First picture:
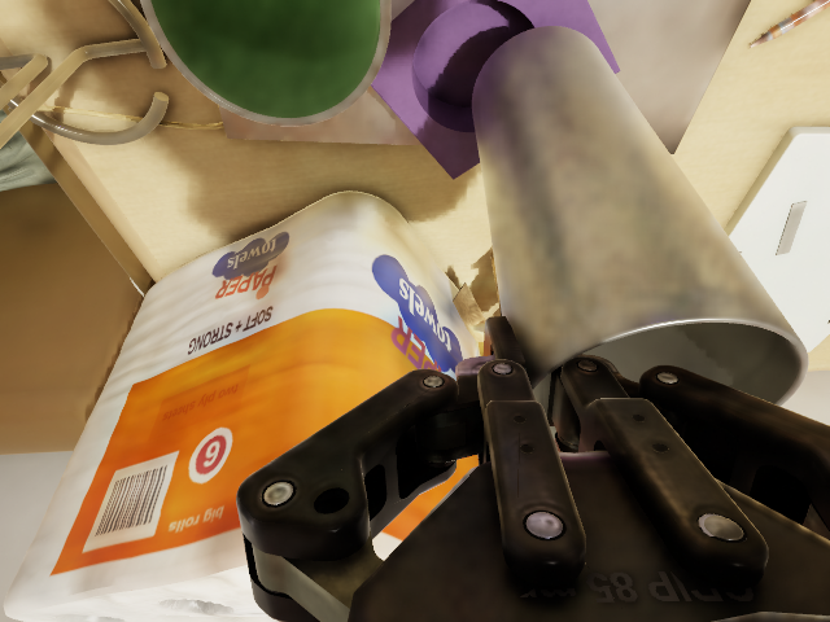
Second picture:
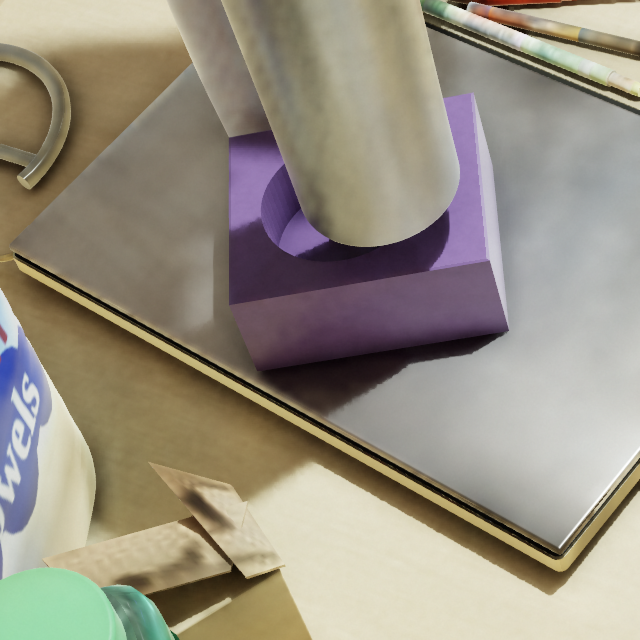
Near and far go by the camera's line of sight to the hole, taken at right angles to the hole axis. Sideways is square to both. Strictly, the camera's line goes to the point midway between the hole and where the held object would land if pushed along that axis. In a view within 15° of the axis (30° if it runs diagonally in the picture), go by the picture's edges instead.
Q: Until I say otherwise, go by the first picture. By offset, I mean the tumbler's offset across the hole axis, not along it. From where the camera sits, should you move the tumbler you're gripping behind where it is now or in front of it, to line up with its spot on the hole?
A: In front
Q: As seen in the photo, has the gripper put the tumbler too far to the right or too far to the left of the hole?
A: It has put it too far to the right.
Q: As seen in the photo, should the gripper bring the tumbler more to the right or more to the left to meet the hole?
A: It should bring it more to the left.
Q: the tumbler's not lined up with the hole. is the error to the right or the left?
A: to the right
